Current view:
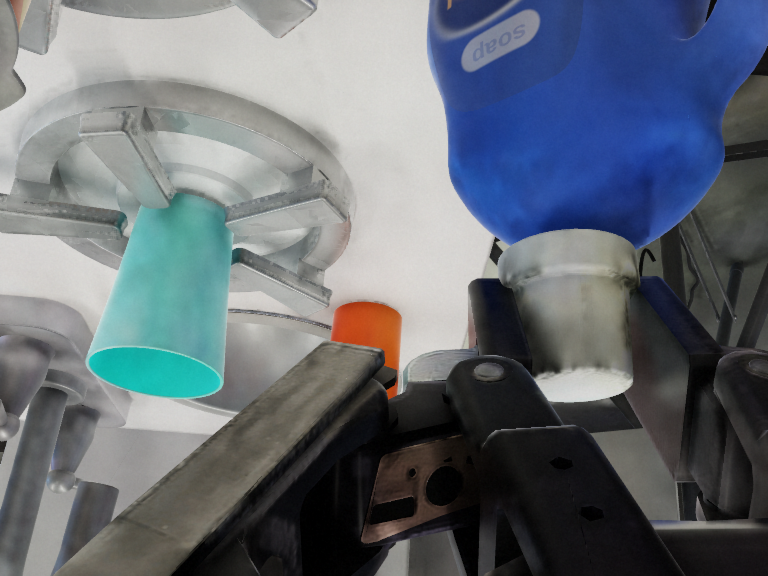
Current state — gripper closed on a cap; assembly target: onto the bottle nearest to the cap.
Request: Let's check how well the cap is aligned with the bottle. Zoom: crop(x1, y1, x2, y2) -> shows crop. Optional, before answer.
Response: crop(400, 160, 720, 480)
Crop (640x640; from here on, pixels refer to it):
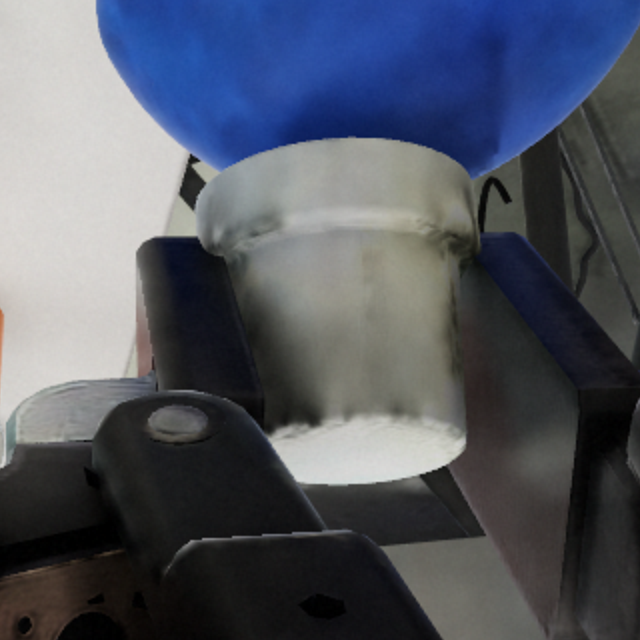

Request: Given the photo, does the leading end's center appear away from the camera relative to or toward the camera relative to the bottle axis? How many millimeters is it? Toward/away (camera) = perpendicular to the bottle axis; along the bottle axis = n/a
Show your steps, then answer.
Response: Leading end at (332,199), bottle at (391,171)
Gap along the axis ≈ 4.7 mm
Pushed straight on, it lands at (330,155)
Its miss has a component of 18.8 px toward the camera
Scale that way ≈ 5.49 px/mm
Offset = 18.8 / 5.49 = 3.4 mm
=> Toward, 3.4 mm

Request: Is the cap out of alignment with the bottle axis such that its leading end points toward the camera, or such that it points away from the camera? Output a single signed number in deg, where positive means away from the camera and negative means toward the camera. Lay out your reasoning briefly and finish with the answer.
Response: If it were straight, the cap would be seen about 60° from end-on
It's seen about 65° from end-on
Its back end leans 65 - 60 = 5° away from the camera, so its leading end points toward the camera
=> -5

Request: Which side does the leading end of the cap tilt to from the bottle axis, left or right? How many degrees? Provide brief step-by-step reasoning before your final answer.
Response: Leading end at (332,199)
20 mm back along its center line: (349,402)
If it were straight, that would be at (338,395)
The difference has a component of 9.6 px right
At about 11.59 px/mm, that's 9.6 / 11.59 = 0.8 mm
Its back end leans asin(0.8 / 20) = 2° that way, so its leading end points left
=> Left, 2°
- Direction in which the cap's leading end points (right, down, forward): [0.01, -0.91, 0.40]
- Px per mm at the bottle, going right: 10.8
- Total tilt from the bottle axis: 6°
